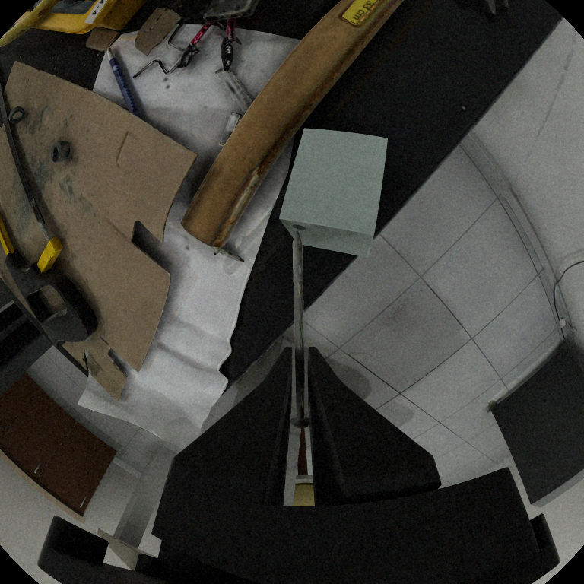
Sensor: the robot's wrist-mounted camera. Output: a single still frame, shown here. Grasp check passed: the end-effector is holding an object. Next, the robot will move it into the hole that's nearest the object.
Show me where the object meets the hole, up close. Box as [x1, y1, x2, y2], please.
[230, 210, 330, 310]
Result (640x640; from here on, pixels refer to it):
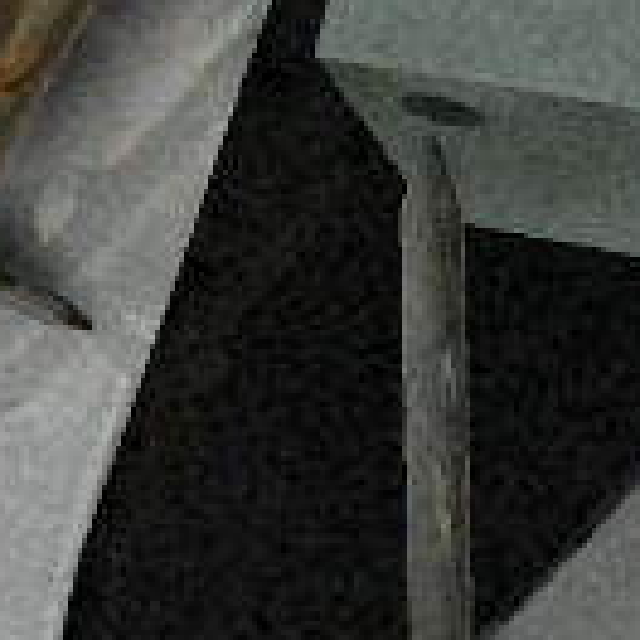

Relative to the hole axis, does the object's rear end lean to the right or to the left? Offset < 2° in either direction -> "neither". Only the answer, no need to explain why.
right

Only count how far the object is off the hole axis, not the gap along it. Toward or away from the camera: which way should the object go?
Away from the camera

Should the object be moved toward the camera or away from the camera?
away from the camera

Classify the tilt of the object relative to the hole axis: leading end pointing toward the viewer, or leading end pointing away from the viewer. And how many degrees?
toward, 7°

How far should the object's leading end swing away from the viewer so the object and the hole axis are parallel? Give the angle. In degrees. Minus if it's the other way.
7
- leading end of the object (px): (430, 135)
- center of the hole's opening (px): (443, 111)
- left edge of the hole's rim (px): (398, 100)
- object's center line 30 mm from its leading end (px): (440, 595)
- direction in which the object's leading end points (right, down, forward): [-0.02, -1.00, -0.08]
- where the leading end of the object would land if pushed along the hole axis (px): (438, 100)
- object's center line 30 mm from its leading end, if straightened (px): (320, 586)
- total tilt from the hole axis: 16°
